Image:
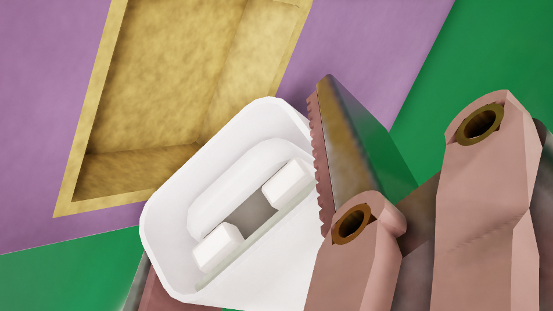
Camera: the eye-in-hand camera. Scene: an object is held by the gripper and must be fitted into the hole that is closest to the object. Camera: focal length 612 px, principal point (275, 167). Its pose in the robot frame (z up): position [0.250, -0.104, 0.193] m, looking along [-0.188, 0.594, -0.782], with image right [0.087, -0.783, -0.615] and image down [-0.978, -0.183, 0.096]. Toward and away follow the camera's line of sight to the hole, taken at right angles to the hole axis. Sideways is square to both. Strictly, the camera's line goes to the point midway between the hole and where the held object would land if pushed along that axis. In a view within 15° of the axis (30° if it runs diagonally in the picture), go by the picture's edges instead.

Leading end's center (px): (252, 178)
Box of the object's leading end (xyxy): [139, 93, 343, 242]
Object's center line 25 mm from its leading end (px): (304, 257)
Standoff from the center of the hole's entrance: 10.2 mm
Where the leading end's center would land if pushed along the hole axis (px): (224, 157)
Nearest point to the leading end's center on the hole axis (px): (226, 118)
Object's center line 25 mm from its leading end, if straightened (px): (327, 237)
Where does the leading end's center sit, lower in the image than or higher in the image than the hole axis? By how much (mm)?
Lower, 7.3 mm
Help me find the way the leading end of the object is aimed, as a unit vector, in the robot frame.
[0.55, 0.82, -0.17]
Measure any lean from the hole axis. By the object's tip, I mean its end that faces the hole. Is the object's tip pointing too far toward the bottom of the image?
No
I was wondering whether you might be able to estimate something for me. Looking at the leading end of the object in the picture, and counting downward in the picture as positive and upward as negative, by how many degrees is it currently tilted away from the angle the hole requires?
-16°
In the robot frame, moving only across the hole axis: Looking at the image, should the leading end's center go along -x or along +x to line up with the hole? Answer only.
+x
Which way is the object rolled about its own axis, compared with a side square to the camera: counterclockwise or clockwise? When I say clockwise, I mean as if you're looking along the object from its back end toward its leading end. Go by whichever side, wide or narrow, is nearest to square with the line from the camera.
Counterclockwise
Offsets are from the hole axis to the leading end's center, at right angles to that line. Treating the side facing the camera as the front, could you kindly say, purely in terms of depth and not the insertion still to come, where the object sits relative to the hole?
Behind it
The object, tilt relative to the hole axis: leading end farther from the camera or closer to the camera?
Farther
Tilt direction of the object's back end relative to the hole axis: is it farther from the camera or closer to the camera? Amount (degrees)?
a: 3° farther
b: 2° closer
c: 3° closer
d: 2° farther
c
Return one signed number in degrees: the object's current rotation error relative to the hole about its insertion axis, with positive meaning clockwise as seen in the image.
22
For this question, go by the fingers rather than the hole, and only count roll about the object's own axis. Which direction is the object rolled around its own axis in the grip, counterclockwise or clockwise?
Clockwise
